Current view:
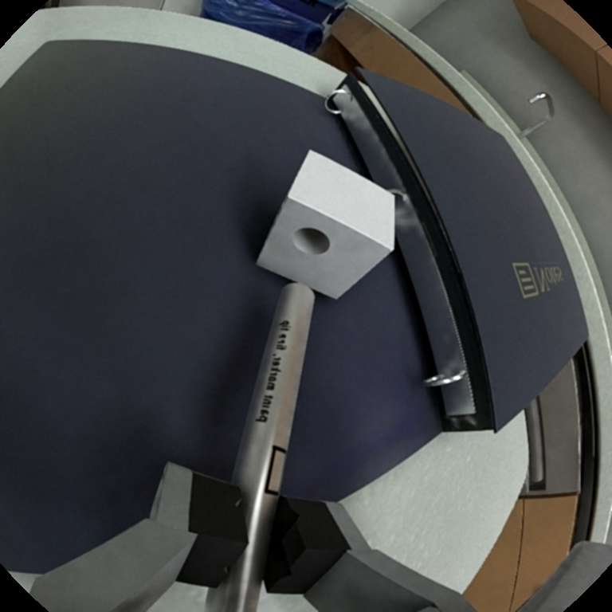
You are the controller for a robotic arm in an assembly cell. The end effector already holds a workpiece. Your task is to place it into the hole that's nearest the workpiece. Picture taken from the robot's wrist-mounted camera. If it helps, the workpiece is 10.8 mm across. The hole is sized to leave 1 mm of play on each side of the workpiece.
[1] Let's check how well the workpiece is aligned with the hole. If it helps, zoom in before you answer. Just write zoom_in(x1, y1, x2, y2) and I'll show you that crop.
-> zoom_in(200, 180, 420, 400)
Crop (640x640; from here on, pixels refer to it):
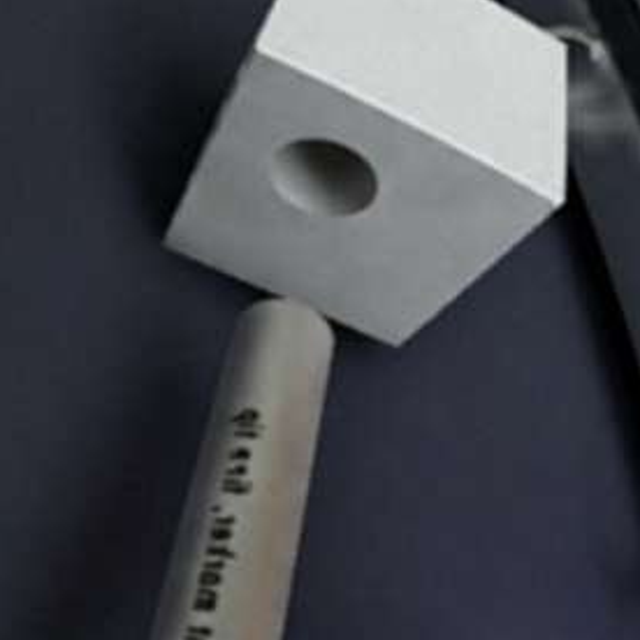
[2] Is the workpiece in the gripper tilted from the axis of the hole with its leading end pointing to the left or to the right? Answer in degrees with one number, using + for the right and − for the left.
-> -2
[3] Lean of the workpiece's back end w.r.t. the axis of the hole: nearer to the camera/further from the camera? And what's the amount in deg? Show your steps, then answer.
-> If it were straight, the workpiece would be seen about 58° from end-on
It's seen about 46° from end-on
Its back end leans 58 - 46 = 12° nearer to the camera, so its leading end points further from the camera
Final answer: 12° nearer
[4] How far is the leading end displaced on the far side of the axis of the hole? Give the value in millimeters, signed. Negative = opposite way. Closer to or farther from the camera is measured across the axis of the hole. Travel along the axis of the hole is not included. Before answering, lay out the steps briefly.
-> Leading end at [285, 329], hole at [323, 179]
Gap along the axis ≈ 16.2 mm
Pushed straight in, it lands at [317, 220]
Its miss has a component of 41.4 px further from the camera
Scale that way ≈ 5.56 px/mm
Offset = 41.4 / 5.56 = 7.4 mm
Final answer: 7.4
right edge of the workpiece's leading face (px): [332, 342]
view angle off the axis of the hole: 47°
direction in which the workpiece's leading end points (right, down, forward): [0.14, -0.73, 0.66]
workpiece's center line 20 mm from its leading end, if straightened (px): [238, 496]
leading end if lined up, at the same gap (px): [289, 291]
